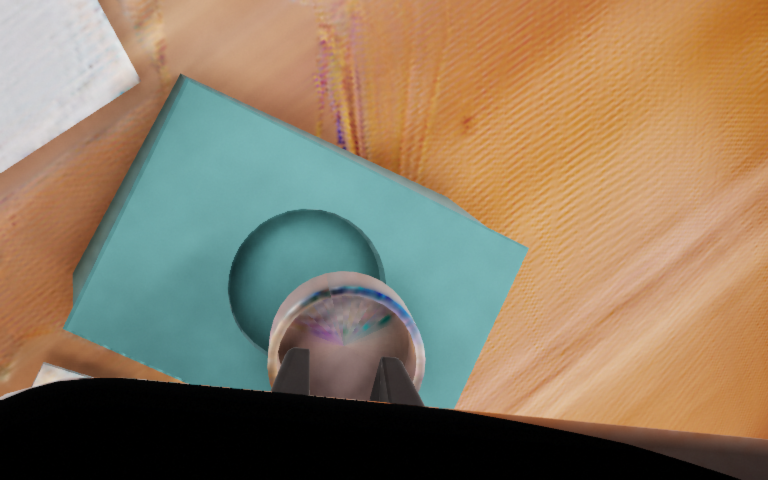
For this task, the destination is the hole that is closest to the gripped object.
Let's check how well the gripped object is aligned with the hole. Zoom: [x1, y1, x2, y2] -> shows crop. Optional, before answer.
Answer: [100, 50, 530, 480]
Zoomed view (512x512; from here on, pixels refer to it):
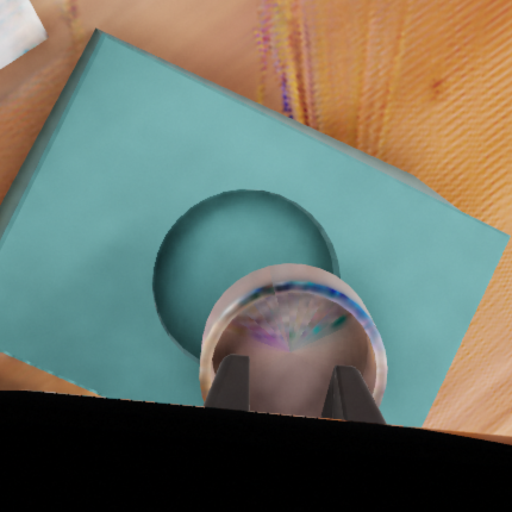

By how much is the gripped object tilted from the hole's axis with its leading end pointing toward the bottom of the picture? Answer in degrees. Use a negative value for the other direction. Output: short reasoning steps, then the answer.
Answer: Leading end at (289, 348)
10 mm back along its center line: (293, 368)
If it were straight, that would be at (297, 358)
The difference has a component of 10.3 px toward the bottom of the picture
At about 6.91 px/mm, that's 10.3 / 6.91 = 1.5 mm
Its tail end leans asin(1.5 / 10) = 9° that way, so its leading end points toward the top of the picture
Answer: -9

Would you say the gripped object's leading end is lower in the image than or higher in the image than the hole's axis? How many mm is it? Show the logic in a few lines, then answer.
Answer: Leading end at (289, 348), hole at (247, 283)
Gap along the axis ≈ 18.9 mm
Pushed straight in, it lands at (276, 333)
Its miss has a component of 51.0 px toward the bottom of the picture
Scale that way ≈ 5.85 px/mm
Offset = 51.0 / 5.85 = 8.7 mm
Answer: Lower, 8.7 mm

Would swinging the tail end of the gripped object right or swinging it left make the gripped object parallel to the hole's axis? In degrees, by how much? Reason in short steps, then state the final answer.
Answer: Leading end at (289, 348)
10 mm back along its center line: (293, 368)
If it were straight, that would be at (297, 358)
The difference has a component of 4.3 px left
At about 6.89 px/mm, that's 4.3 / 6.89 = 0.6 mm
Its tail end leans asin(0.6 / 10) = 3° that way, so its leading end points right
Answer: Right, 3 degrees

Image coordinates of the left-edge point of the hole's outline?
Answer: (152, 284)

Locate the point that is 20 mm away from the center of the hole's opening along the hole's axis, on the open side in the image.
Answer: (258, 292)

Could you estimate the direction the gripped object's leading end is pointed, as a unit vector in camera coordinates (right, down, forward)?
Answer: [-0.10, -0.17, 0.98]

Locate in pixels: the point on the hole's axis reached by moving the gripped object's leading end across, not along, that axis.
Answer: (257, 292)
